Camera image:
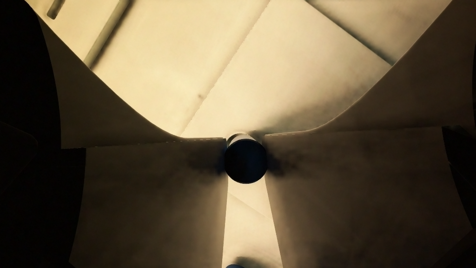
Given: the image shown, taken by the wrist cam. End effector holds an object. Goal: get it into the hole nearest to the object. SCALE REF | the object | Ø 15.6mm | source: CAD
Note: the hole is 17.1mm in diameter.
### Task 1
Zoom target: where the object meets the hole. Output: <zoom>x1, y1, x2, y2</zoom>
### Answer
<zoom>210, 110, 310, 210</zoom>
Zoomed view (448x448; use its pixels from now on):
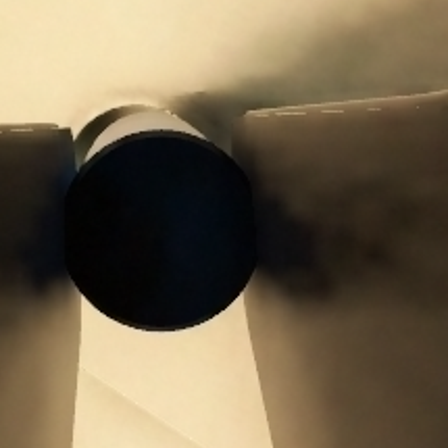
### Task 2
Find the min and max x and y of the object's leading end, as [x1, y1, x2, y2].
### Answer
[84, 111, 215, 242]
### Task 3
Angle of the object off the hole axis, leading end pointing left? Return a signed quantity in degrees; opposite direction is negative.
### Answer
-1
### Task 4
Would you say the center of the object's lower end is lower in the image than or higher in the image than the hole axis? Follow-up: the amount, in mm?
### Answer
higher, 0.3 mm
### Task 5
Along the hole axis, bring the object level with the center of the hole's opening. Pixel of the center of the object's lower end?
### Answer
(149, 173)
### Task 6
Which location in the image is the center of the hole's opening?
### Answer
(136, 175)
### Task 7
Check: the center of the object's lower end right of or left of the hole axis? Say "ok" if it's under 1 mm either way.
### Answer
right
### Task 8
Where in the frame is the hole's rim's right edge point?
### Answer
(207, 175)
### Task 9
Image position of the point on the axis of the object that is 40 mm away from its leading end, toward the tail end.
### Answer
(158, 217)
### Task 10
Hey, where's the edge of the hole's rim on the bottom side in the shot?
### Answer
(136, 245)
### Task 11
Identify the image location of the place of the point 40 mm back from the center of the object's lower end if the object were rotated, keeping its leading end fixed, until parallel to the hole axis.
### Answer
(166, 263)
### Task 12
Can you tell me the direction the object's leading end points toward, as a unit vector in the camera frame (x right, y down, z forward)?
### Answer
[0.00, -0.03, 1.00]
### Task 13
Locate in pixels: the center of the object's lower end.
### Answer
(149, 177)
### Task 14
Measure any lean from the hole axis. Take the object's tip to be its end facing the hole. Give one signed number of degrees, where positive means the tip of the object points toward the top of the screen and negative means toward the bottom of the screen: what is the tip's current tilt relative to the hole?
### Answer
-6
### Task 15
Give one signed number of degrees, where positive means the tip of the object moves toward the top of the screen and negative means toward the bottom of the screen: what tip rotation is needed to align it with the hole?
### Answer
6
